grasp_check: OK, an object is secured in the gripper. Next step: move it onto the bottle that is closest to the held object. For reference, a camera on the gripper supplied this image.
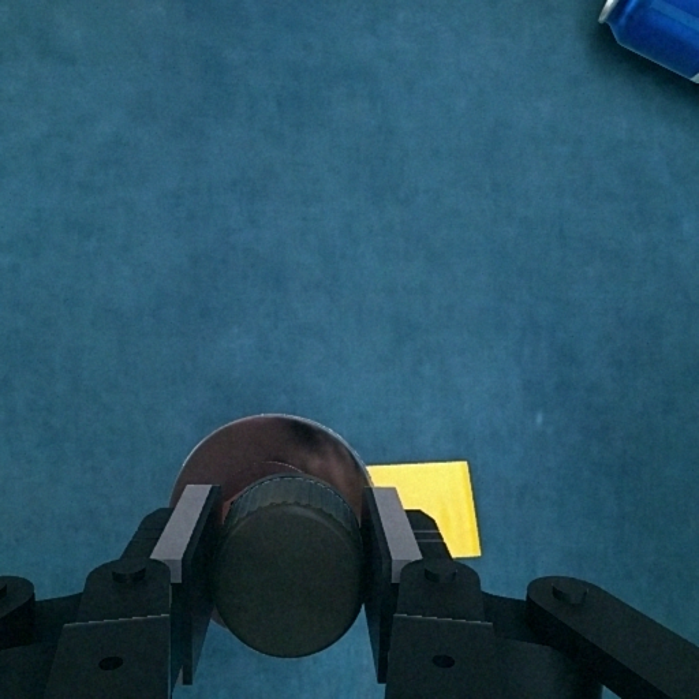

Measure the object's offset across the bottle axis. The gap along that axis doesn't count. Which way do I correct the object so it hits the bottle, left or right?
left
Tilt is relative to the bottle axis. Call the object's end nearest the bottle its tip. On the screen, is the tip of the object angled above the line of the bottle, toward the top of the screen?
Yes
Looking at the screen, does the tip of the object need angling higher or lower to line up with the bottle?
Lower
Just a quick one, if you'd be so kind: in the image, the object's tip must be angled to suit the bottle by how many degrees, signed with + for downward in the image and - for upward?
+17°
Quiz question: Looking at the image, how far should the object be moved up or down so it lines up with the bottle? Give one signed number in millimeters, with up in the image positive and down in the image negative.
+2.3 mm
